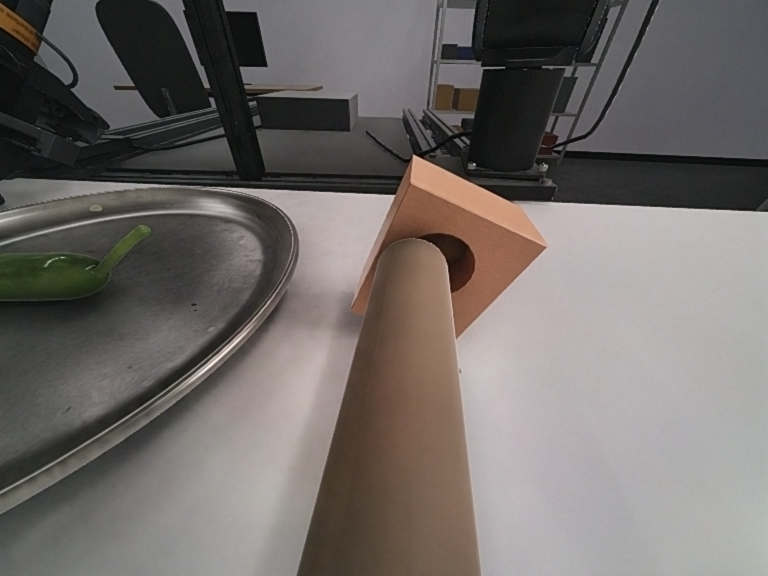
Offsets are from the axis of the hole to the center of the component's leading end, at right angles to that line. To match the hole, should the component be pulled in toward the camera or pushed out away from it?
Pushed out

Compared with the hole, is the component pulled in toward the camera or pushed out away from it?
Pulled in

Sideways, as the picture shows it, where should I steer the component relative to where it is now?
Further right

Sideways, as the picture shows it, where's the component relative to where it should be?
Too far left

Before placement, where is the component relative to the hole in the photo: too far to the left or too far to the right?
It's too far to the left.
